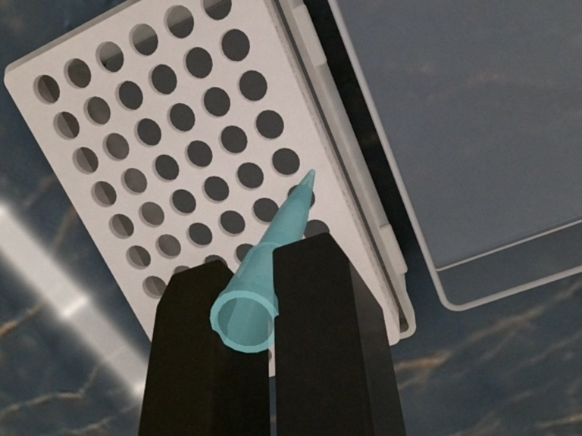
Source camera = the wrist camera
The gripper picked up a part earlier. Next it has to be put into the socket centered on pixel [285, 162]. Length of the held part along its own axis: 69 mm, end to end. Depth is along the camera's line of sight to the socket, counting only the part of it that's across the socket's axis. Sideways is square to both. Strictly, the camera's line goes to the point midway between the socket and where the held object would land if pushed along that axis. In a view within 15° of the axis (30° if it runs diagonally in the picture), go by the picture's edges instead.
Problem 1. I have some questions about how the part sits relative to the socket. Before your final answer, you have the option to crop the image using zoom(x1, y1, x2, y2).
zoom(250, 90, 410, 250)
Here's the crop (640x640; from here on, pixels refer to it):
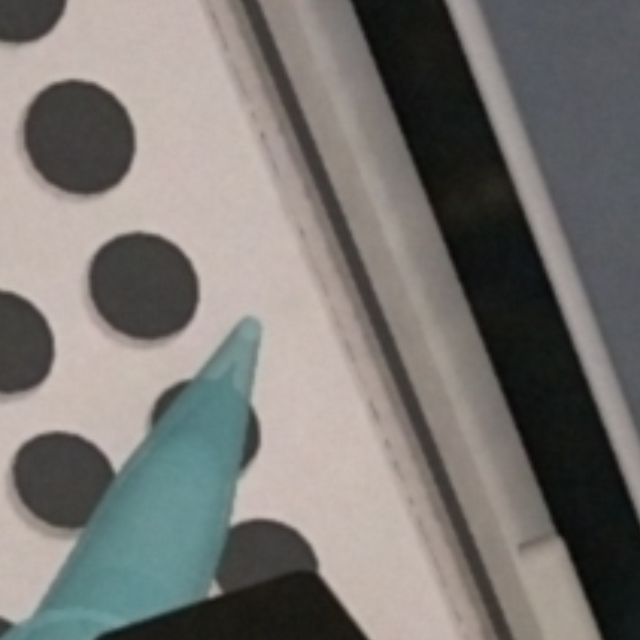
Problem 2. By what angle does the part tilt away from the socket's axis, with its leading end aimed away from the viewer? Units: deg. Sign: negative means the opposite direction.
-1.2
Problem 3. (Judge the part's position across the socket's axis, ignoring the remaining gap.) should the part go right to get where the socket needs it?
no
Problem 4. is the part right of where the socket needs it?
yes
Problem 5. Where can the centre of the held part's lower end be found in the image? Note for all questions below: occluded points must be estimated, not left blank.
(250, 327)
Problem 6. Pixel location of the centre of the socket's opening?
(140, 291)
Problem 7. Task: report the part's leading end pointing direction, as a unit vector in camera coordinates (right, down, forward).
[0.17, -0.36, 0.92]
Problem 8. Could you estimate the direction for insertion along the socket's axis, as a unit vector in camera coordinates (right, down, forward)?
[0.16, -0.34, 0.93]
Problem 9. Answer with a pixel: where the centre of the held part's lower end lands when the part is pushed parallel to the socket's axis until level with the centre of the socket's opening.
(254, 319)
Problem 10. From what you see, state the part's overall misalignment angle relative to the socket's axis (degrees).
1.2
